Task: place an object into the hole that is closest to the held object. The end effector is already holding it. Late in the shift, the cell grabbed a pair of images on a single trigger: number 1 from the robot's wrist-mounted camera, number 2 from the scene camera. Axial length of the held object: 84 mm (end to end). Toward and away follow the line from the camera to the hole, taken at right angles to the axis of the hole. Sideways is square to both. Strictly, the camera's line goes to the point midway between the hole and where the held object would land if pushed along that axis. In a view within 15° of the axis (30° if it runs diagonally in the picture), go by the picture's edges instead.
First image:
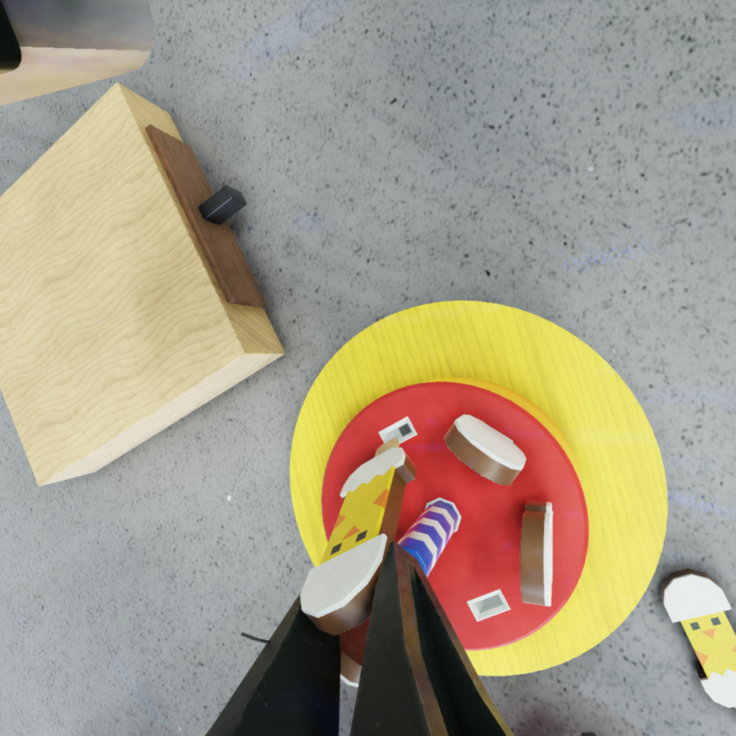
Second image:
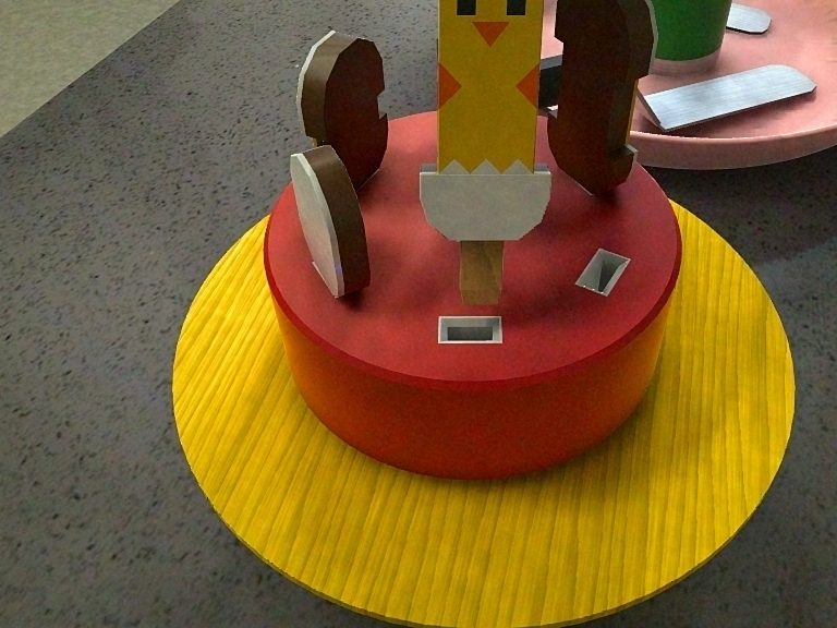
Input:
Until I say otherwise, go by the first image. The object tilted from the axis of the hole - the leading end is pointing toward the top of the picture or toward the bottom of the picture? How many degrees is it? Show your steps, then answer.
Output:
Leading end at [389, 442]
50 mm back along its center line: [365, 526]
If it were straight, that would be at [335, 470]
The difference has a component of 63.8 px toward the bottom of the picture
At about 3.48 px/mm, that's 63.8 / 3.48 = 18.3 mm
Its rear end leans asin(18.3 / 50) = 21° that way, so its leading end points toward the top of the picture
Answer: 21 degrees up
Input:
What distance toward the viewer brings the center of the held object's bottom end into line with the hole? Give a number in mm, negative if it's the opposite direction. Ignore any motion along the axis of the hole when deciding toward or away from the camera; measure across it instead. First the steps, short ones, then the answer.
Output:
The first image: leading end at [389, 442], hole at [397, 433]
The second image: leading end at [480, 303], hole at [470, 329]
Let g be the gap along the axis, d the offset away from the first image's camera, and s the offset downward in the first image
s ≈ 1.6 mm
In the first image it looks 4.2 mm out along the axis: 0.34 g + 0.94 d - 0.01 s = 4.2
In the second image it looks 5.6 mm out along the axis: 0.67 g - 0.01 d + 0.75 s = 5.6
Solving: g = 6.6 mm, d = 2.1 mm
Answer: 2.1
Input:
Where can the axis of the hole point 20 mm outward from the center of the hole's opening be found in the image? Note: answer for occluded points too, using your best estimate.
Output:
[380, 441]
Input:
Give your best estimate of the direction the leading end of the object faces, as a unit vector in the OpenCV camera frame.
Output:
[0.18, -0.36, 0.91]
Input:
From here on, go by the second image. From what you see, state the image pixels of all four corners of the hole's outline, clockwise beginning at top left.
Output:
[443, 319], [496, 319], [497, 339], [443, 339]
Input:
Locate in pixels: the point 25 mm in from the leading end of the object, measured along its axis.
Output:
[483, 192]
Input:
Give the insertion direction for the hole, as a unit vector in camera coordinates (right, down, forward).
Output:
[0.05, 0.68, 0.73]
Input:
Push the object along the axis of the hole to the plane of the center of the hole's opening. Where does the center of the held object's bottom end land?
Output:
[479, 324]
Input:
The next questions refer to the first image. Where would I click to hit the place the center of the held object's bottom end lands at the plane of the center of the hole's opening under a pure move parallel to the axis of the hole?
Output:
[394, 439]
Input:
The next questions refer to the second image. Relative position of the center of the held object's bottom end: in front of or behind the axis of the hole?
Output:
Behind
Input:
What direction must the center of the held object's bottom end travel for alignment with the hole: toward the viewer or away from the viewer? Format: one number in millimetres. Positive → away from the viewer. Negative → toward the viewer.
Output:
-1.6
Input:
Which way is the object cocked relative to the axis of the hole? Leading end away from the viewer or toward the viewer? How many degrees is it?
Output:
22 degrees toward
